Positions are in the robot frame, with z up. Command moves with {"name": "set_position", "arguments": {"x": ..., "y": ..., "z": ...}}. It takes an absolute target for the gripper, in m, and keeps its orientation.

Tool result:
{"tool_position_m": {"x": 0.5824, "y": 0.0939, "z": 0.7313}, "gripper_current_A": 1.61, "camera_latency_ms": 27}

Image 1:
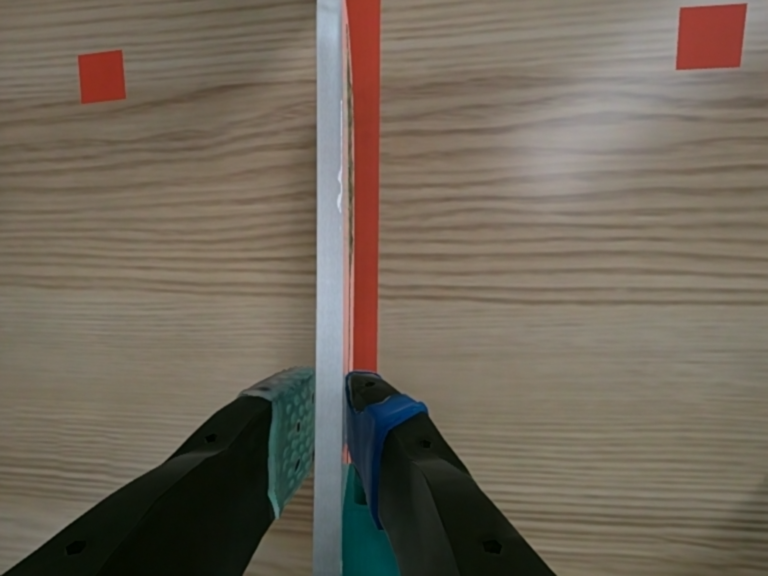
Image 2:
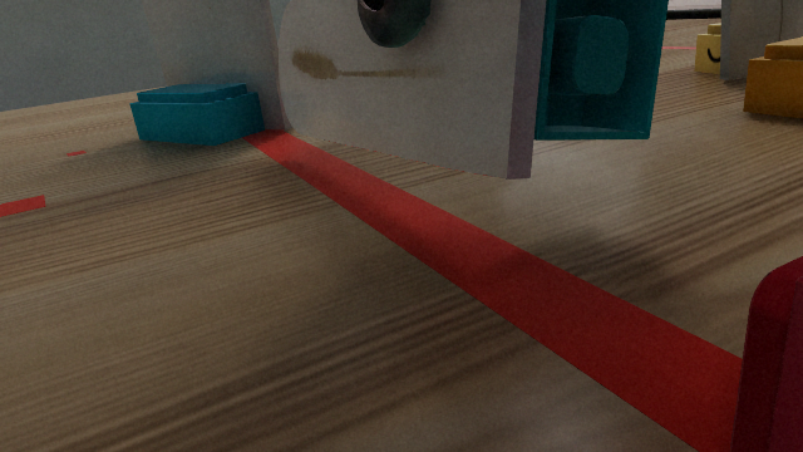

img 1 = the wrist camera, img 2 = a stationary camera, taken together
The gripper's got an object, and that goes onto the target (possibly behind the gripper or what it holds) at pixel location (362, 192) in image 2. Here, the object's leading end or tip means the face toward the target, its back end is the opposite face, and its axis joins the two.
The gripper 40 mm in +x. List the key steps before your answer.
Now at {"x": 0.5824, "y": 0.0939, "z": 0.7313}
Move by {"x": 0.0400, "y": 0.0000, "z": 0.0000}
x: 0.5824 + 0.0400 = 0.6224
y: 0.0939 + 0.0000 = 0.0939
z: 0.7313 + 0.0000 = 0.7313
Answer: {"name": "set_position", "arguments": {"x": 0.6224, "y": 0.0939, "z": 0.7313}}
